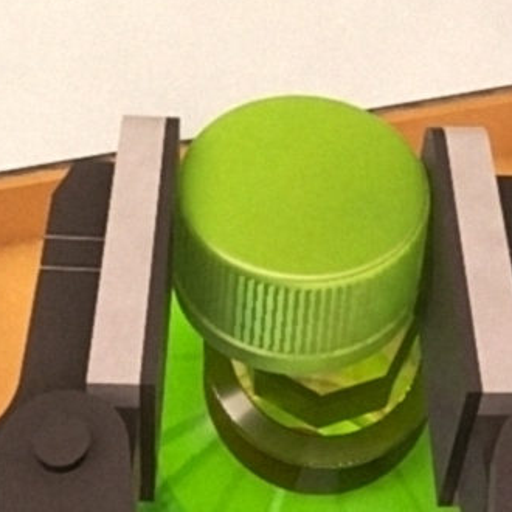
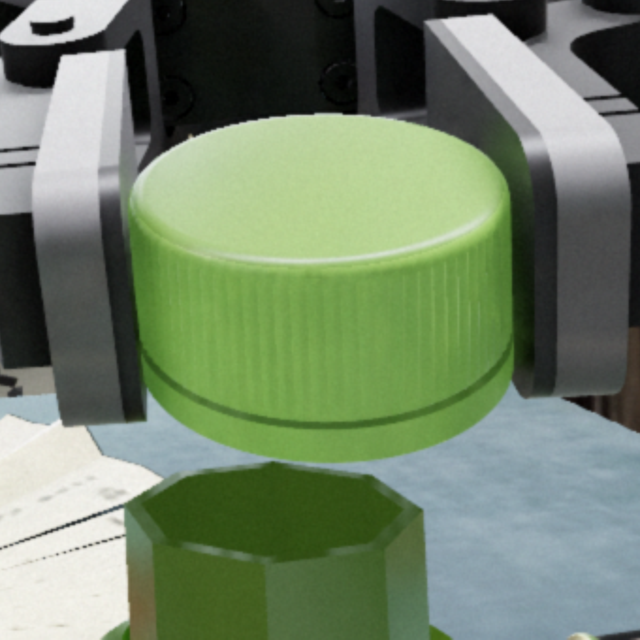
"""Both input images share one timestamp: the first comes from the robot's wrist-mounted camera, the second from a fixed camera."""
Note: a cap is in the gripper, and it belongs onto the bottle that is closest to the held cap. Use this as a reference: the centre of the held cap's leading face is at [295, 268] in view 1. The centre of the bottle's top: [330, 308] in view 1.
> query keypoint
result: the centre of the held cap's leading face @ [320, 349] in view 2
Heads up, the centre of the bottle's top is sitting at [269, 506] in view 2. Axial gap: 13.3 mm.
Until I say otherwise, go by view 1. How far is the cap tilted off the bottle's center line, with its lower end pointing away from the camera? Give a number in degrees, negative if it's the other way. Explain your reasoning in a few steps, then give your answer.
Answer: If it were straight, the cap would be seen about 19° from end-on
It's seen about 39° from end-on
Its back end leans 39 - 19 = 20° farther from the camera, so its lower end points closer to the camera
So: -20
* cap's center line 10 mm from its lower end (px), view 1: [300, 213]
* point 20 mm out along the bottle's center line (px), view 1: [338, 256]
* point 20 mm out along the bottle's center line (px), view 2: [256, 269]
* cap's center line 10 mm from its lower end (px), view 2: [314, 242]
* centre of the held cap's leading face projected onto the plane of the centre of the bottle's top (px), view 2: [328, 508]
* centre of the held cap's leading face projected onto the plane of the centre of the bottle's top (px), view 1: [292, 302]
